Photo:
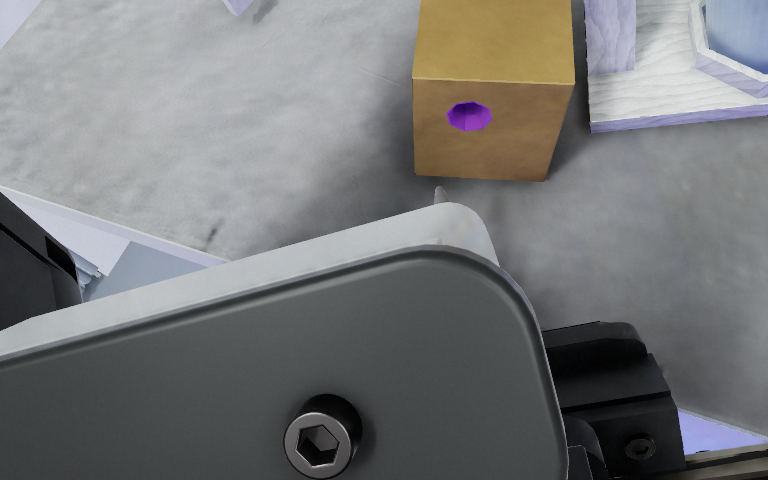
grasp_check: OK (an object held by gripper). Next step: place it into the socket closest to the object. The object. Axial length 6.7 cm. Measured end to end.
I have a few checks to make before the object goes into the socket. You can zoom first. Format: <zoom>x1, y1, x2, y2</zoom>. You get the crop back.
<zoom>330, 60, 500, 230</zoom>
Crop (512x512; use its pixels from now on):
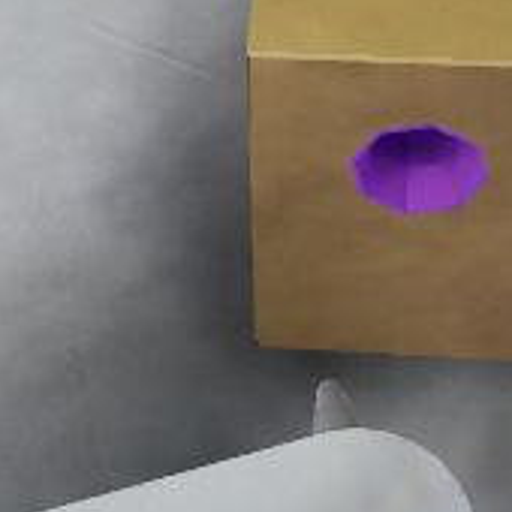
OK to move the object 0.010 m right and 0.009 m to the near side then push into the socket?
No. Swing the object's back end 12 degrees left and 3 degrees to the far side, pivoting on its leading end. Then make that move, and push it straight in.
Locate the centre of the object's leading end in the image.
(328, 384)
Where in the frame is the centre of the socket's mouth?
(418, 170)
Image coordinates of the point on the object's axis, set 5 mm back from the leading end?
(334, 416)
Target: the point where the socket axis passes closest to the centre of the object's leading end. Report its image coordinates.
(409, 345)
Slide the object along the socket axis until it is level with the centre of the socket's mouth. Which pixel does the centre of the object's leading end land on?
(342, 213)
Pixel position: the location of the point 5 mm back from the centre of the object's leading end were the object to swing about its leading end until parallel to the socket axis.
(325, 417)
